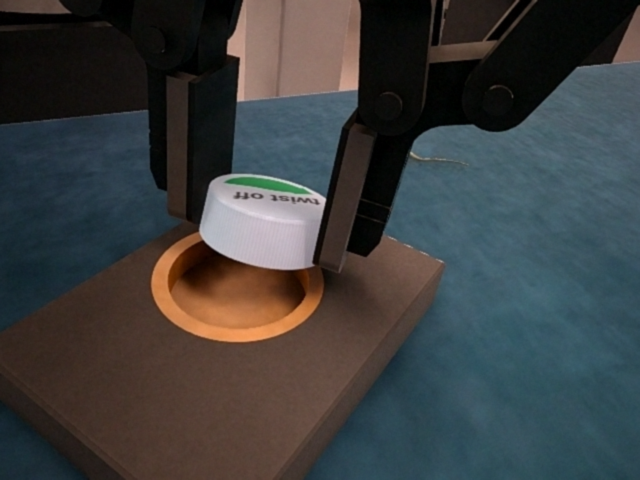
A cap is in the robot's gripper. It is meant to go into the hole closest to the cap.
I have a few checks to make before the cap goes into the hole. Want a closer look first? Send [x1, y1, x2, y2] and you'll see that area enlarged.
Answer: [70, 80, 390, 400]
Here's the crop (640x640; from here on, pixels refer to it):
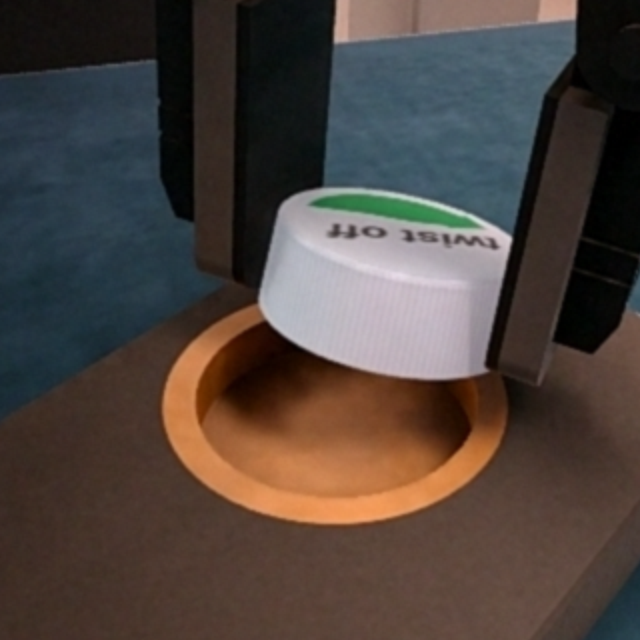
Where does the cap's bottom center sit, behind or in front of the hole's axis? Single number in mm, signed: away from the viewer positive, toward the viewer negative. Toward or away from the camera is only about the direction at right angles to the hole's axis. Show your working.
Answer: Bottom at (387, 318), hole at (339, 393)
Gap along the axis ≈ 7.0 mm
Pushed straight in, it lands at (385, 360)
Its miss has a component of 34.4 px away from the viewer
Scale that way ≈ 5.08 px/mm
Offset = 34.4 / 5.08 = 6.8 mm
So: 6.8
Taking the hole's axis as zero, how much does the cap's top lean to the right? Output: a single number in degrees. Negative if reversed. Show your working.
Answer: Bottom at (387, 318)
10 mm back along its center line: (403, 247)
If it were straight, that would be at (391, 255)
The difference has a component of 12.3 px to the right
At about 8.04 px/mm, that's 12.3 / 8.04 = 1.5 mm
Its top leans asin(1.5 / 10) = 9° that way, so its bottom points to the left
So: 9
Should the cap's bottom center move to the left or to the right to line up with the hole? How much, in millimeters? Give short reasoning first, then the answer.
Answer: Bottom at (387, 318), hole at (339, 393)
Gap along the axis ≈ 7.0 mm
Pushed straight in, it lands at (385, 360)
Its miss has a component of 44.4 px to the right
Scale that way ≈ 7.71 px/mm
Offset = 44.4 / 7.71 = 5.8 mm
So: 5.8 mm left
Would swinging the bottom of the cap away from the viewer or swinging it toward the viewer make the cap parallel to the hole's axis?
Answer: away
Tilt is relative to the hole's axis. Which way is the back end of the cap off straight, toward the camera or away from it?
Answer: Away from the camera, by 15°.
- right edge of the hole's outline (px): (477, 397)
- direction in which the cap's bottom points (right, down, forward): [-0.24, 0.90, 0.37]
